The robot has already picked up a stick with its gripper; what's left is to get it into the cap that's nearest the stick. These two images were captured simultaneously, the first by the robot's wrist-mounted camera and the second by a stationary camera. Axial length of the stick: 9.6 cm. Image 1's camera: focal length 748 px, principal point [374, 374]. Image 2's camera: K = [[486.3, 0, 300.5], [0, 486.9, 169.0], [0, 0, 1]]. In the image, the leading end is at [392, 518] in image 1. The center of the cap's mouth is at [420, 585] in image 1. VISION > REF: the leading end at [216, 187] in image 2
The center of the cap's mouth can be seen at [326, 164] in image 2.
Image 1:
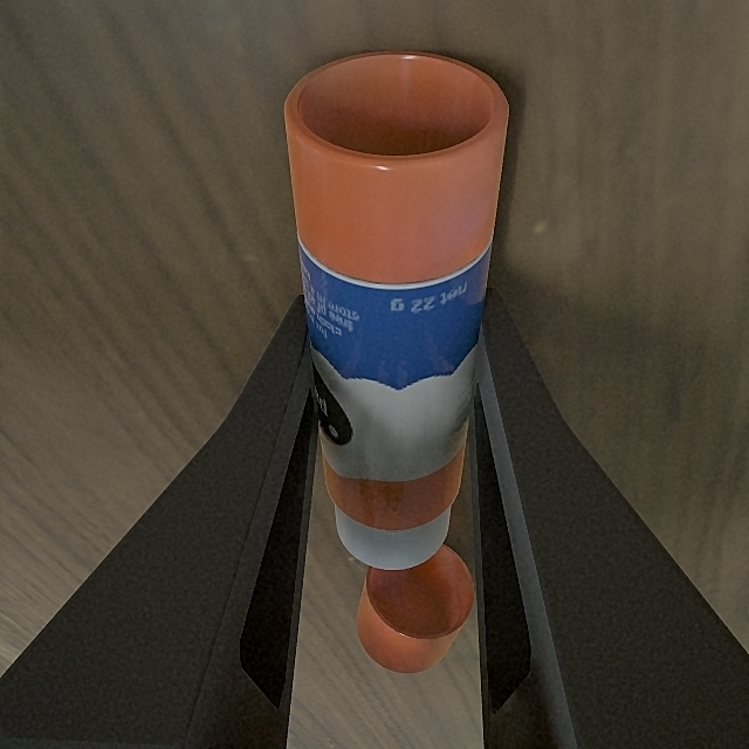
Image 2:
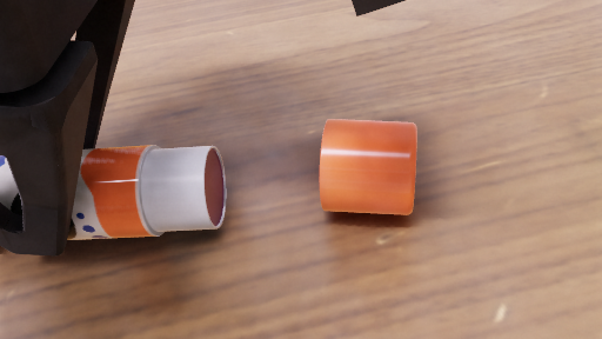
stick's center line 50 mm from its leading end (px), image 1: [393, 362]
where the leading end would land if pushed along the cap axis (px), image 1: [373, 582]
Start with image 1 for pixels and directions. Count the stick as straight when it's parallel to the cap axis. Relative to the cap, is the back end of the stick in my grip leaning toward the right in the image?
No
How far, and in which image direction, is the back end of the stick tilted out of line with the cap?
8° to the left
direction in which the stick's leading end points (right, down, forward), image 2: [0.99, -0.06, -0.09]
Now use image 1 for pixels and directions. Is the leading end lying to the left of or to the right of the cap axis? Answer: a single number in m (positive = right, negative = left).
-0.0111
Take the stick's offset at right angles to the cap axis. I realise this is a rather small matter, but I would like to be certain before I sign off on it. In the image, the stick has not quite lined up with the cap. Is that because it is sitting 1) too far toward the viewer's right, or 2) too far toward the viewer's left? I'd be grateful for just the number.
2
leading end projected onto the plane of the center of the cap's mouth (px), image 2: [321, 193]
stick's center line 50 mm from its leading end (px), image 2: [54, 195]
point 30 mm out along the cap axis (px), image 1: [445, 524]
